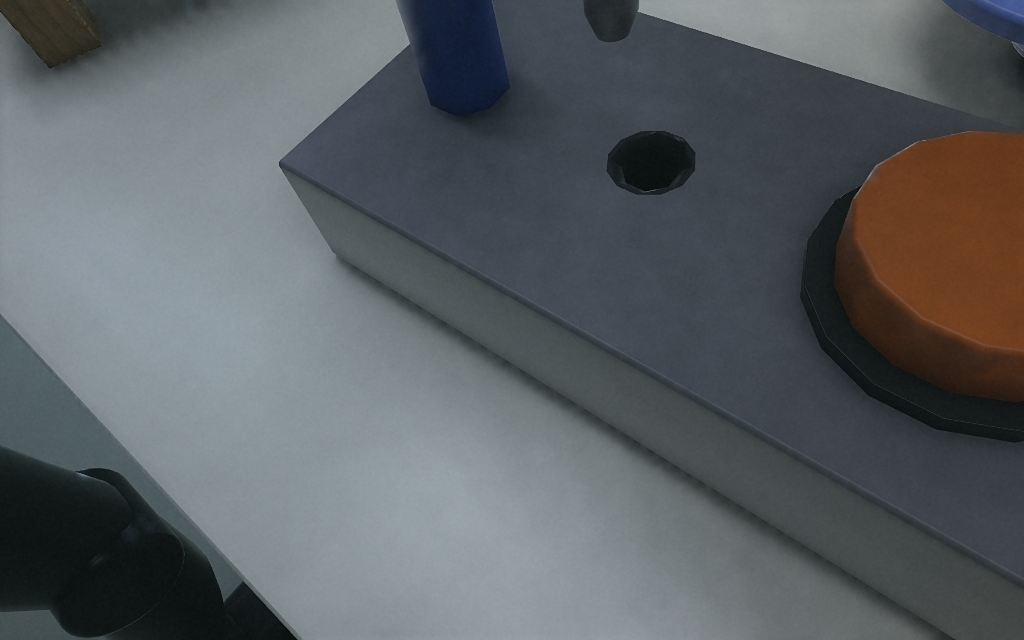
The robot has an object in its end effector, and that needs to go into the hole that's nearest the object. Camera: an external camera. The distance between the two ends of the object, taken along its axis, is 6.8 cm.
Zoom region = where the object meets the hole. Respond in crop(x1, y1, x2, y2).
crop(530, 0, 840, 310)
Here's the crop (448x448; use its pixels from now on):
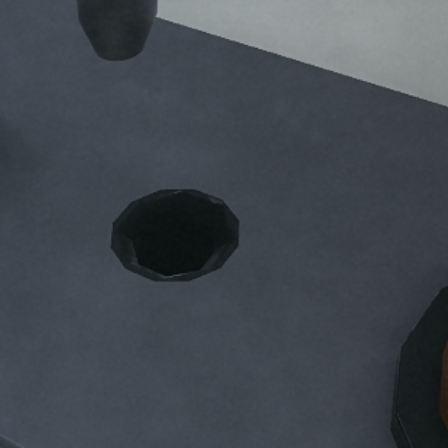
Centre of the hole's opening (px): [174, 233]
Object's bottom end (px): [119, 50]
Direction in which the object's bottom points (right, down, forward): [0.16, 0.63, 0.76]
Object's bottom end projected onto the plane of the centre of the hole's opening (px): [129, 212]
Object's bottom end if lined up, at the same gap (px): [173, 71]
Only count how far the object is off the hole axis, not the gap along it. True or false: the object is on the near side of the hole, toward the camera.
False
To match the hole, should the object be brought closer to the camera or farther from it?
Closer
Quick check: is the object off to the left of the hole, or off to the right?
It's off to the left.
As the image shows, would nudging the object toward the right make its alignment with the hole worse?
No
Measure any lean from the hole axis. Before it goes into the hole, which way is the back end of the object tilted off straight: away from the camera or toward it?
The back end is tilted 7.3° away from the camera.
